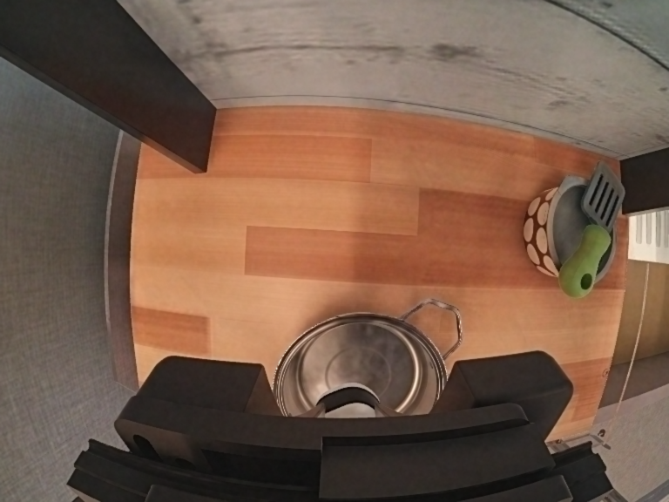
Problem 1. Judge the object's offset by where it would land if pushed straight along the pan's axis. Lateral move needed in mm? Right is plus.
8 mm

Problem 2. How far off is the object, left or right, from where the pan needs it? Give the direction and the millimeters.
8 mm left

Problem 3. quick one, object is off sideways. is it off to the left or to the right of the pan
to the left

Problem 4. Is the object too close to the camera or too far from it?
Too far

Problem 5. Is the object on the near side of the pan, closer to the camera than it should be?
No

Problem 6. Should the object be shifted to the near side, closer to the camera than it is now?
Yes

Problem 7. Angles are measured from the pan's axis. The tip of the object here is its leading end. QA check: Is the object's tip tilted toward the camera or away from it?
The tip is tilted 3.4° away from the camera.
